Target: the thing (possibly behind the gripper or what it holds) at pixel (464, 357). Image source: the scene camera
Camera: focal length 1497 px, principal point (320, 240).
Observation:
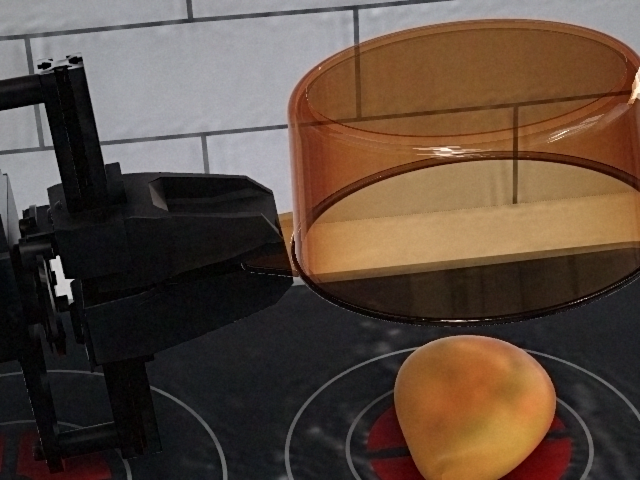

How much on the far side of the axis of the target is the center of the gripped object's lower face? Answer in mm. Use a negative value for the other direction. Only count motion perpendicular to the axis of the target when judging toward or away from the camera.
-3.4
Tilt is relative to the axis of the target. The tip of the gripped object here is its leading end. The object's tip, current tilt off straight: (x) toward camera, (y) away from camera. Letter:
x
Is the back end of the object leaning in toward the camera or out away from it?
away
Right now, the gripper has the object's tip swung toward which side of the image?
Right
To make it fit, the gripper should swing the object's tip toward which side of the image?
Left
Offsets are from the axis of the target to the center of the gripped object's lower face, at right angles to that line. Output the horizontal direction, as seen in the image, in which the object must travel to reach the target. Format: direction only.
left
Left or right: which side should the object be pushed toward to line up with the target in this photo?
left
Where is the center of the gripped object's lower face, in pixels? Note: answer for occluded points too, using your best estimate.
(478, 233)
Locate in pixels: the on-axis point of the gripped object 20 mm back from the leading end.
(471, 151)
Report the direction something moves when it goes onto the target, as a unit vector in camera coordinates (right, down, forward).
[0.05, 0.87, 0.49]
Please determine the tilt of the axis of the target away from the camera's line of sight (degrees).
56
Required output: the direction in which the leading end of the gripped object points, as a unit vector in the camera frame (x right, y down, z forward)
[0.12, 0.89, 0.44]
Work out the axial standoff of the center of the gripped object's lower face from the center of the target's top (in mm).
36.1
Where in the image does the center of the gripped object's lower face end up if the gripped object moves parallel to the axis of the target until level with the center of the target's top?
(478, 365)
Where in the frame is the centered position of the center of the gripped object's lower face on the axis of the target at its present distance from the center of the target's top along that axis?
(463, 225)
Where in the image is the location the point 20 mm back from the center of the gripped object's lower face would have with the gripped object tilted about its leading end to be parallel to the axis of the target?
(477, 153)
